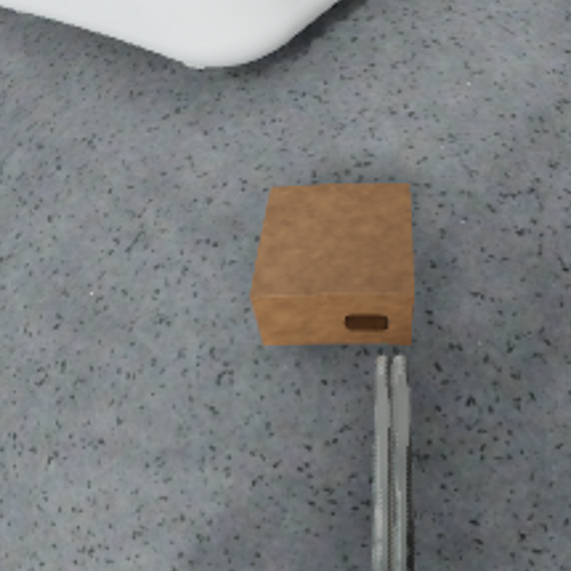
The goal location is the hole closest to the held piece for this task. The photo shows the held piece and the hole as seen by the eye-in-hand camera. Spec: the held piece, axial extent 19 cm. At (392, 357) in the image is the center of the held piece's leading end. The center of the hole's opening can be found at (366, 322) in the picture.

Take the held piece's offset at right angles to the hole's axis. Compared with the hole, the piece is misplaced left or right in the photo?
Right
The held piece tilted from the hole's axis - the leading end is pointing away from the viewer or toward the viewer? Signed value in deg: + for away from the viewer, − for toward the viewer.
-9
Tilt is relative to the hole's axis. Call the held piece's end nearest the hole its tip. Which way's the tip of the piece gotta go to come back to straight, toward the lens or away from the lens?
Away
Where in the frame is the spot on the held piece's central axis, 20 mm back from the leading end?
(392, 429)
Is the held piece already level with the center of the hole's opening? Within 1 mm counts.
no
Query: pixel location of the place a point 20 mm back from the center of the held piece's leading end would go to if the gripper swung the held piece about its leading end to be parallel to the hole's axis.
(391, 423)
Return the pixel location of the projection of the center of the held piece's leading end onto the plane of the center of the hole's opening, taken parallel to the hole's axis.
(392, 322)
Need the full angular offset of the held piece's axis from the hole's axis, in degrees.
9°
